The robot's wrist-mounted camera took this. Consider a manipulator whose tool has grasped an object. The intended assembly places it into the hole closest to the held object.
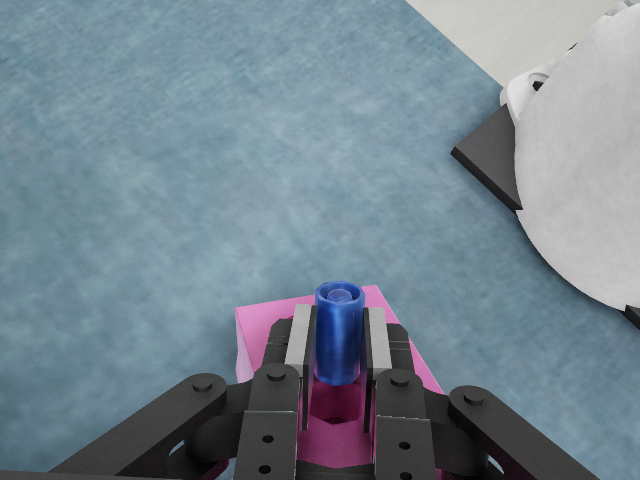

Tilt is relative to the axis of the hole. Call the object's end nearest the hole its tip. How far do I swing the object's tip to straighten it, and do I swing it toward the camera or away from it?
8°, away from the camera
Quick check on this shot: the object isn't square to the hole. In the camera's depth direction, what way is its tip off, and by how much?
Toward the camera, 8°
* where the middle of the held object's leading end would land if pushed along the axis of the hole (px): [336, 375]
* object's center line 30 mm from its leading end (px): [340, 294]
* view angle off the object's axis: 55°
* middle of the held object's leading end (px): [336, 372]
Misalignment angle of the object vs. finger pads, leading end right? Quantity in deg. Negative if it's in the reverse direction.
0
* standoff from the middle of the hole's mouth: 1 mm
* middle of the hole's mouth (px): [336, 400]
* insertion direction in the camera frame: [-0.01, 0.85, 0.52]
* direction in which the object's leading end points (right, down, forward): [-0.03, 0.92, 0.40]
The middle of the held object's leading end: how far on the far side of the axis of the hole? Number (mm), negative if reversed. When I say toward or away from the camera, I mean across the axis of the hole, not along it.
11
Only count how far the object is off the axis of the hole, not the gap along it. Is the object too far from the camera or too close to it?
Too far from the camera, by 11 mm.
